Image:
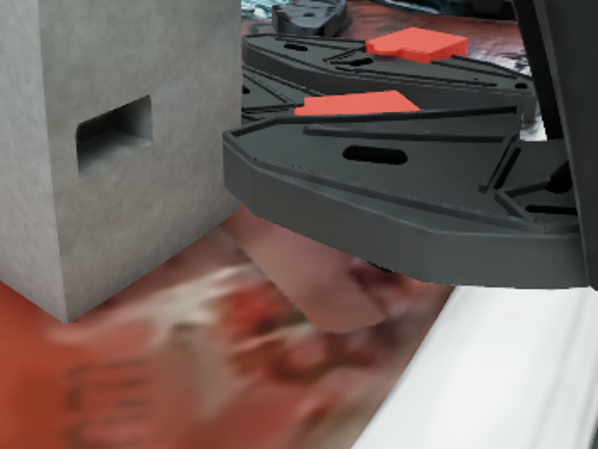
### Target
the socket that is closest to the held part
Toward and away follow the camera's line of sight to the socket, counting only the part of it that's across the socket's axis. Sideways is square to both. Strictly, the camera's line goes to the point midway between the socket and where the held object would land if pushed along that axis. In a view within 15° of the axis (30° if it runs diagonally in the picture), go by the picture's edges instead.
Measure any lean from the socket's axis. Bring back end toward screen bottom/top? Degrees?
Toward screen bottom, 9°
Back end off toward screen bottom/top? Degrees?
Toward screen top, 9°
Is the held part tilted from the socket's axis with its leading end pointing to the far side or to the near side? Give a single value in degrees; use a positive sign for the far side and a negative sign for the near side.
-12
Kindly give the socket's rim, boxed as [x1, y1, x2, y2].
[74, 93, 152, 179]
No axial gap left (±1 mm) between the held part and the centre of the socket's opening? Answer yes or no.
no
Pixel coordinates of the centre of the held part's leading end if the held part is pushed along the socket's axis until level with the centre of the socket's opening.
(121, 123)
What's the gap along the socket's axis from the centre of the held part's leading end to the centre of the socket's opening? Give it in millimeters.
27 mm
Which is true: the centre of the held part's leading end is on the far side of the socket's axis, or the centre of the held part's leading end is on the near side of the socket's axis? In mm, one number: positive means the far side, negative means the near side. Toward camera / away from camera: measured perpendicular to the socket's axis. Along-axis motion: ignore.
0
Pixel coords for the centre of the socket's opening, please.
(116, 135)
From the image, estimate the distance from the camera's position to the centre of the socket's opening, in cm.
14.7 cm
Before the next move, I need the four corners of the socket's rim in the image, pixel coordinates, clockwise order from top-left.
(74, 125), (151, 93), (152, 143), (78, 179)
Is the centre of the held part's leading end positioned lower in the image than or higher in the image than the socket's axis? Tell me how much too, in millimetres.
higher, 3 mm
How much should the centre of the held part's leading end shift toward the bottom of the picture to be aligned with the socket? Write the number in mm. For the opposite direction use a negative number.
3
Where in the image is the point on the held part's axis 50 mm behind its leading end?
(489, 184)
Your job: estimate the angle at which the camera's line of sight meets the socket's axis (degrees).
50 degrees
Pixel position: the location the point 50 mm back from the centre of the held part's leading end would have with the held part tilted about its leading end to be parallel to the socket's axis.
(477, 226)
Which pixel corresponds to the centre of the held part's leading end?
(223, 157)
